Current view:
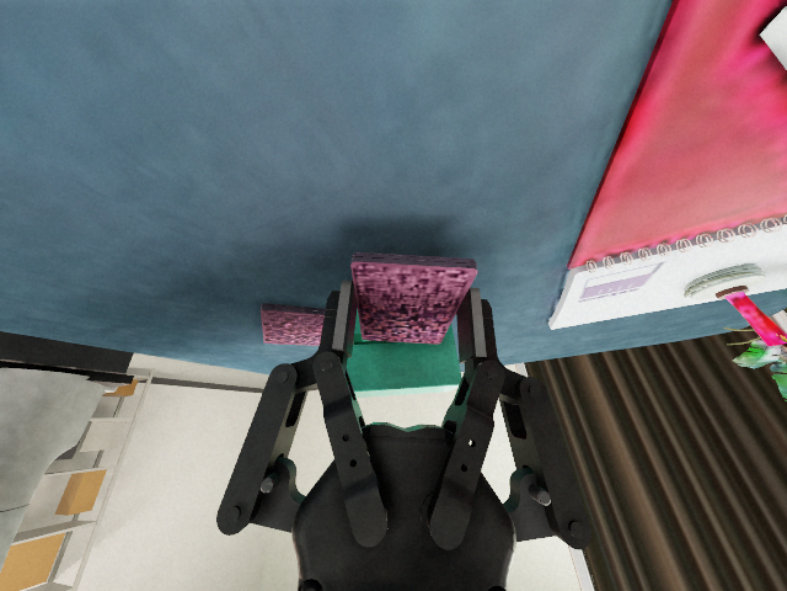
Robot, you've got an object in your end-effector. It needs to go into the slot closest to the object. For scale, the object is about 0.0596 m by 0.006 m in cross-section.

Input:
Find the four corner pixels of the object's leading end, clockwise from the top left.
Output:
(363, 332), (439, 337), (439, 344), (362, 340)
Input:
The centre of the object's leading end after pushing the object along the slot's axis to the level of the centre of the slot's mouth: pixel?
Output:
(399, 343)
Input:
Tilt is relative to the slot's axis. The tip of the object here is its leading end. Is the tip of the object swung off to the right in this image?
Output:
Yes.
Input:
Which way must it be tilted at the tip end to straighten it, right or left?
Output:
left
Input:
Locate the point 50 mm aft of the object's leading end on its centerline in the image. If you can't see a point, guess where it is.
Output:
(407, 304)
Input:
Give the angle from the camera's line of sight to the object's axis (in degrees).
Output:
24°
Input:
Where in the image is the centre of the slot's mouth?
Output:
(391, 337)
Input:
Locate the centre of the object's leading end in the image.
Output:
(401, 338)
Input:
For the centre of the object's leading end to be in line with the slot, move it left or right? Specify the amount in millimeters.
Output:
Left, 8 mm
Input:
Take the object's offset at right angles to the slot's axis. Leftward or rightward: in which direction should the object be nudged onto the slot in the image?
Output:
Leftward
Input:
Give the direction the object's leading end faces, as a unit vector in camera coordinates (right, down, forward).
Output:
[-0.04, 0.55, 0.84]
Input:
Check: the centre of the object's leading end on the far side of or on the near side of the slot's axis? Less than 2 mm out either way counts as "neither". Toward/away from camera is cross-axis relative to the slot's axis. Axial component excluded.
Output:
Near side
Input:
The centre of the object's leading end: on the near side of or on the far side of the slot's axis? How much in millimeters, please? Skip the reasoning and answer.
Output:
Near side, 3 mm
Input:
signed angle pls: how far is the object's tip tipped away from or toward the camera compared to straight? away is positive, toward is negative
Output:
-4°
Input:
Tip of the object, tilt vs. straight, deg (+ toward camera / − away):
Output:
4°
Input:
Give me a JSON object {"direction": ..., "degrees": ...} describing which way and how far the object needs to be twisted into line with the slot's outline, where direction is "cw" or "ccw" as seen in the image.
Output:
{"direction": "ccw", "degrees": 7}
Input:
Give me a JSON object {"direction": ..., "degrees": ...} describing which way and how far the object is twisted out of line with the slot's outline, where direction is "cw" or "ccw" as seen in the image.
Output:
{"direction": "cw", "degrees": 7}
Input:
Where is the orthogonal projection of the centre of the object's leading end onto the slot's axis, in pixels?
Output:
(393, 332)
